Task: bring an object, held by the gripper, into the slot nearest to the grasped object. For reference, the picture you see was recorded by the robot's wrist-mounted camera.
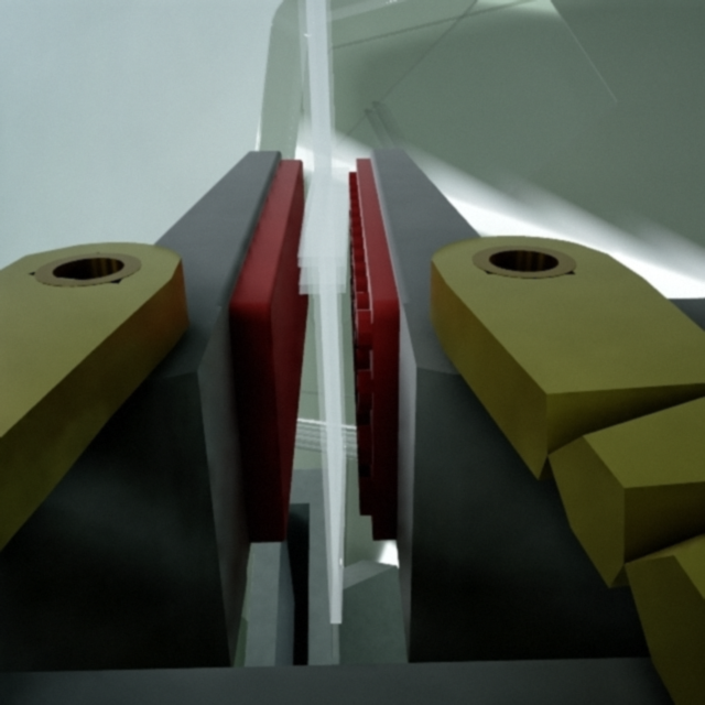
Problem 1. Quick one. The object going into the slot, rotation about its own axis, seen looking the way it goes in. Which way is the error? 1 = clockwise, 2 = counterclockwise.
1
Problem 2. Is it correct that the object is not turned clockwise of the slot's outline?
No
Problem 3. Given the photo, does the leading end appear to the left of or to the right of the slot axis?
right
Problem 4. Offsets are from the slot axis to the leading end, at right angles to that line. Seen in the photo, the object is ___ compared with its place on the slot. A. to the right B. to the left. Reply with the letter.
A
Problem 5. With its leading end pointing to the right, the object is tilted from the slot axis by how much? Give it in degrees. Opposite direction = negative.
-1
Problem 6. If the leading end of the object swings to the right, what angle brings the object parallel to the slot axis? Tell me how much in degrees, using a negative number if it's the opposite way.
1
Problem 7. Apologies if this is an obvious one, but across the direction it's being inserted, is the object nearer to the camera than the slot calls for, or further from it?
further
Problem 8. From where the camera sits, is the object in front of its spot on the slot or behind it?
behind
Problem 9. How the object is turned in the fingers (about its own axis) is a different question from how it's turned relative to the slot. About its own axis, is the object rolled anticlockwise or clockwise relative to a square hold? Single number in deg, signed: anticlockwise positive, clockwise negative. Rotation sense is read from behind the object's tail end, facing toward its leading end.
-1
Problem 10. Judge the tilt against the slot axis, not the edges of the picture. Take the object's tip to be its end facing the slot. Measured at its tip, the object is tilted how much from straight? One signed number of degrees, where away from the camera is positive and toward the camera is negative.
-11°
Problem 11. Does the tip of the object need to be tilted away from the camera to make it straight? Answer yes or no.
yes
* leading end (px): (339, 524)
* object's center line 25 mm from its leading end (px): (334, 401)
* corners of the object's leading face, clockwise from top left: (338, 449), (346, 449), (341, 628), (330, 628)
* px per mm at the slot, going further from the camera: 4.6
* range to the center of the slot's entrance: 15.2 cm
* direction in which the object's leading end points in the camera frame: [0.03, 0.90, 0.44]
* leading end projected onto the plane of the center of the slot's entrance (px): (343, 593)
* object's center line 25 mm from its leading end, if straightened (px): (333, 419)
